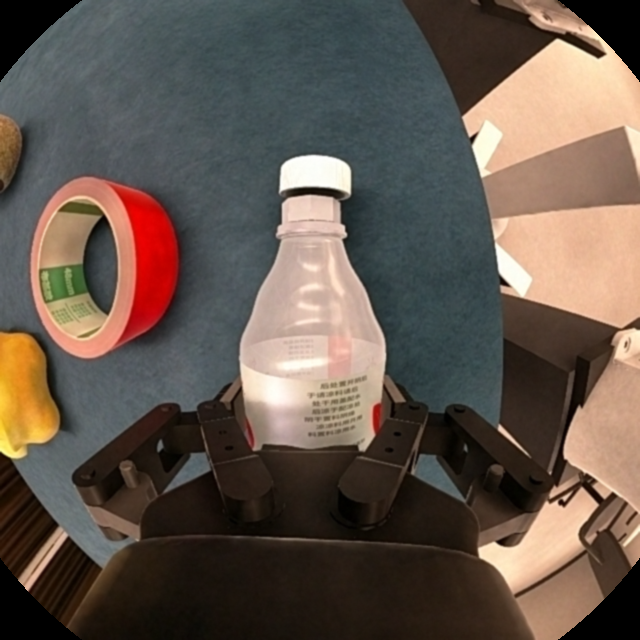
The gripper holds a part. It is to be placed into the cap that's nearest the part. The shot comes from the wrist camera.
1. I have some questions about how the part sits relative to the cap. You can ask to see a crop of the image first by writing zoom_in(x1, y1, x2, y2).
zoom_in(210, 150, 480, 420)
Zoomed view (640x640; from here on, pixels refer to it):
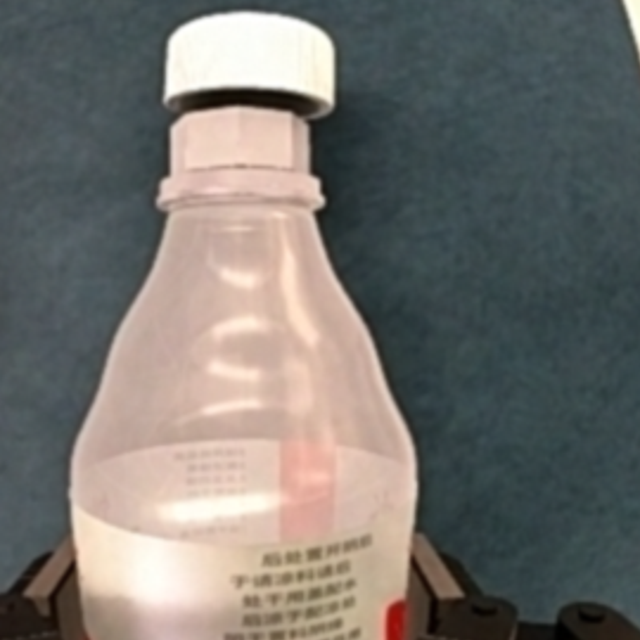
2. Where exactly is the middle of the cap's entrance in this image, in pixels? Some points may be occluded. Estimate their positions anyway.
(248, 106)
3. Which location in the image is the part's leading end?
(239, 125)
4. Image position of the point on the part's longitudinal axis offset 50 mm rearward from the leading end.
(241, 381)
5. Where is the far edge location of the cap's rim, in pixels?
(247, 120)
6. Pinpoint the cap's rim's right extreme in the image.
(322, 109)
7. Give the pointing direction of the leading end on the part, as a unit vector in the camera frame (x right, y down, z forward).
[-0.01, -0.99, -0.17]
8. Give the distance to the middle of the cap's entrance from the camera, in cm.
12.7 cm
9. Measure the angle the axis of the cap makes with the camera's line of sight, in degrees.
77°
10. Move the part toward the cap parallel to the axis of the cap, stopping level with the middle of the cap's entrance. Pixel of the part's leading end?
(240, 108)
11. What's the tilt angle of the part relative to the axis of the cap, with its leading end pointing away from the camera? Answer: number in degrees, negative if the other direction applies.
+4
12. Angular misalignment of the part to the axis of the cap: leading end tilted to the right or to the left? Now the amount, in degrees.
left, 2°
